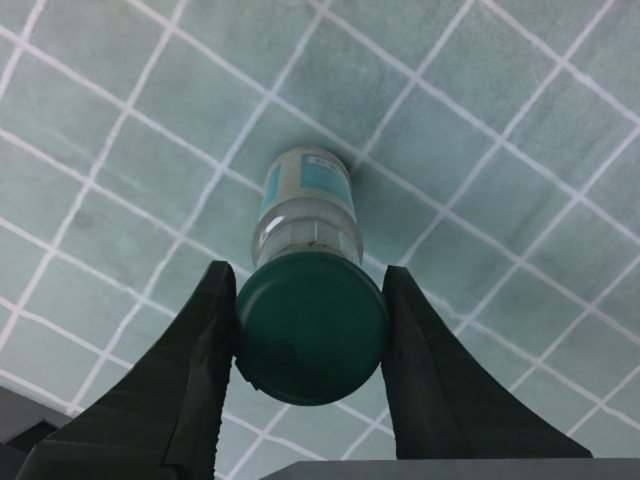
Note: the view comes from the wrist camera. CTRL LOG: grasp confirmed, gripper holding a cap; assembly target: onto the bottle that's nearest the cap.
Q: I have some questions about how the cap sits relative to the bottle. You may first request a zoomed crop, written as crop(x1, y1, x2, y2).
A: crop(160, 150, 430, 420)
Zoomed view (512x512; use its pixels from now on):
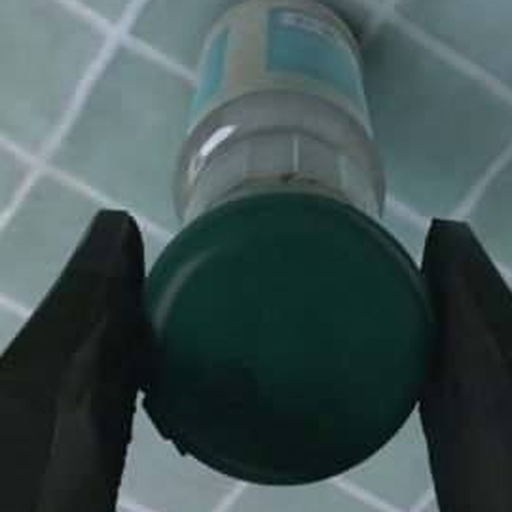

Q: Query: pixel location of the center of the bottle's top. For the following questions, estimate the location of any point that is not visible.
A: [281, 259]

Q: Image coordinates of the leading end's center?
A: [280, 298]

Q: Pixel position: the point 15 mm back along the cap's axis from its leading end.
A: [280, 330]

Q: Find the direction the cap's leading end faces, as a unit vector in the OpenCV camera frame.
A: [-0.02, -0.15, 0.99]

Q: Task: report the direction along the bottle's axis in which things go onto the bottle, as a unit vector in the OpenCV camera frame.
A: [-0.02, -0.39, 0.92]

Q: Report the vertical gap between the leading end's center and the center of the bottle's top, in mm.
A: 11.8

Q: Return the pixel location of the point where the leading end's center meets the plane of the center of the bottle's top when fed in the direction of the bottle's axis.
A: [280, 259]

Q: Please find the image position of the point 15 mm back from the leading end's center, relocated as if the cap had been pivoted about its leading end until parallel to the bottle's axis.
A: [280, 357]

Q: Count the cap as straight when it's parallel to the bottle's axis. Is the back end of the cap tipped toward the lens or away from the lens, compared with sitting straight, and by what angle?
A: Toward the lens, 14°

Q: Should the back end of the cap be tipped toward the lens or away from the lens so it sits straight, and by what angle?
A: Away from the lens, 14°
